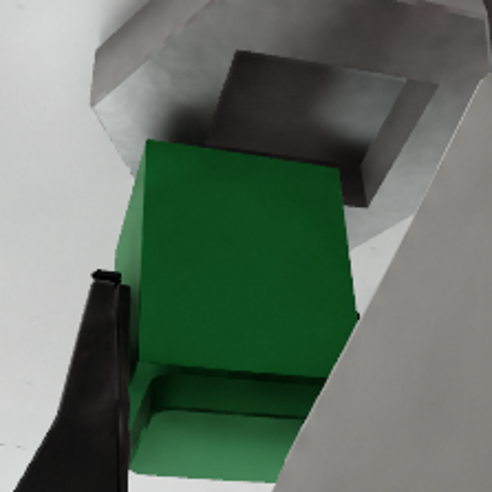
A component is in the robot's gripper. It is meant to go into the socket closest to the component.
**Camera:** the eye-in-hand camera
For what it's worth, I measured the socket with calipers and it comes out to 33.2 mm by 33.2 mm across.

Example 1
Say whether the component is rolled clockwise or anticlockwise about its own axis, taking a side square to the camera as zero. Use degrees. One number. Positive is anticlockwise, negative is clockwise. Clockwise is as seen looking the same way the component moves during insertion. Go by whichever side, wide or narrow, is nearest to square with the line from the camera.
-15.0
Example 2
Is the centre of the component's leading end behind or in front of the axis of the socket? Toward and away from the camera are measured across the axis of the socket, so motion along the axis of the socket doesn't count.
Behind
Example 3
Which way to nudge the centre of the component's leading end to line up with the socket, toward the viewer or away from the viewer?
Toward
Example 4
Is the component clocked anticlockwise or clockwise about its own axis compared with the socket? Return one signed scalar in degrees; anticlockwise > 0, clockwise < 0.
-1.3
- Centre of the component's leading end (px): x=220, y=212
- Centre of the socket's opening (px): x=309, y=137
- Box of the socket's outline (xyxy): [190, 49, 439, 208]
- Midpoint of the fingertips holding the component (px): x=218, y=311
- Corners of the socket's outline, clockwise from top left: x=235, y=49, x=439, y=84, x=367, y=208, x=190, y=186
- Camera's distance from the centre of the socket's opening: 14.5 cm
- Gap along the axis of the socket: 5.7 mm
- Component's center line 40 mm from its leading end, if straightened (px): x=229, y=430
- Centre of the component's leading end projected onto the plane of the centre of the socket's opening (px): x=219, y=186
